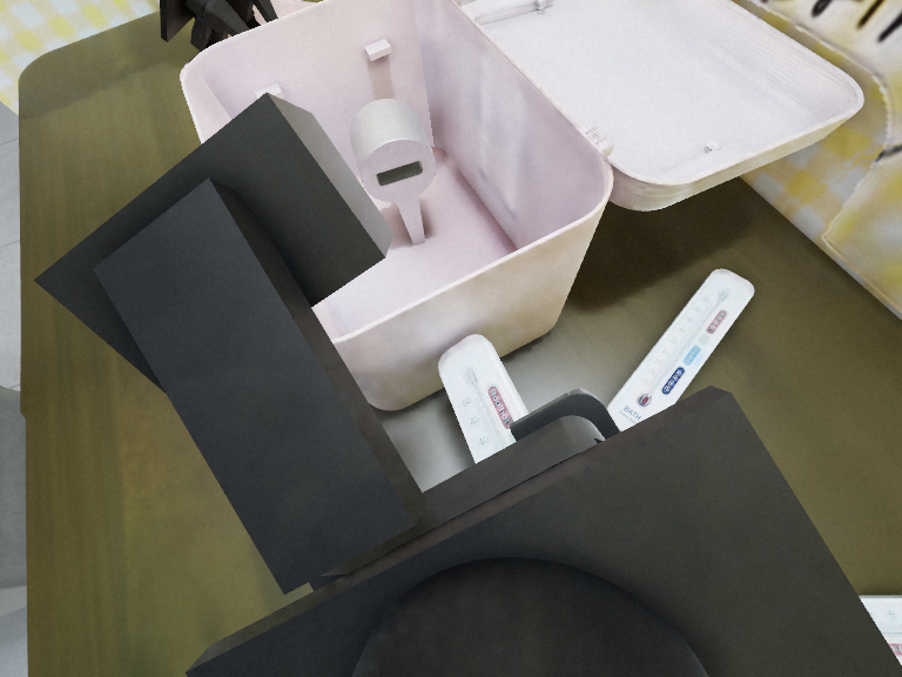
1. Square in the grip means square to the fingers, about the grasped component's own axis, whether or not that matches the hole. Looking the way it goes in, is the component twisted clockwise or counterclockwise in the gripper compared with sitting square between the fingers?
It's twisted counterclockwise in the gripper.

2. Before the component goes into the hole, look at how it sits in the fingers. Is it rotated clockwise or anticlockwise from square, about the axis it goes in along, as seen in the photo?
It's rotated anticlockwise from square.

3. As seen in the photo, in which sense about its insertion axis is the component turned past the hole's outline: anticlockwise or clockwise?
anticlockwise

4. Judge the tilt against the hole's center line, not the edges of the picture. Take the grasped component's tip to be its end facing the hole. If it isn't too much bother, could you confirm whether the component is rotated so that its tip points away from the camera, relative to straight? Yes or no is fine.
Yes

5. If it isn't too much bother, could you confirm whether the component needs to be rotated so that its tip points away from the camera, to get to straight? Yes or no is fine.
No

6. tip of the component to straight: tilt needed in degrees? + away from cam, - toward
-13°

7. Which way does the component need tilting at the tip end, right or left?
Right

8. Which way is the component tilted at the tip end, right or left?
Left

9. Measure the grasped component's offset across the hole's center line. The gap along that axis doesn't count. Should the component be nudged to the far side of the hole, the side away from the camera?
No

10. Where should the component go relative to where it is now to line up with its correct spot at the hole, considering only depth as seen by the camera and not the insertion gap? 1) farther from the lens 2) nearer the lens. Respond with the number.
2

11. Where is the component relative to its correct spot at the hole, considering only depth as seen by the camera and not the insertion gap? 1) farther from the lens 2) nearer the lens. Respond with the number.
1
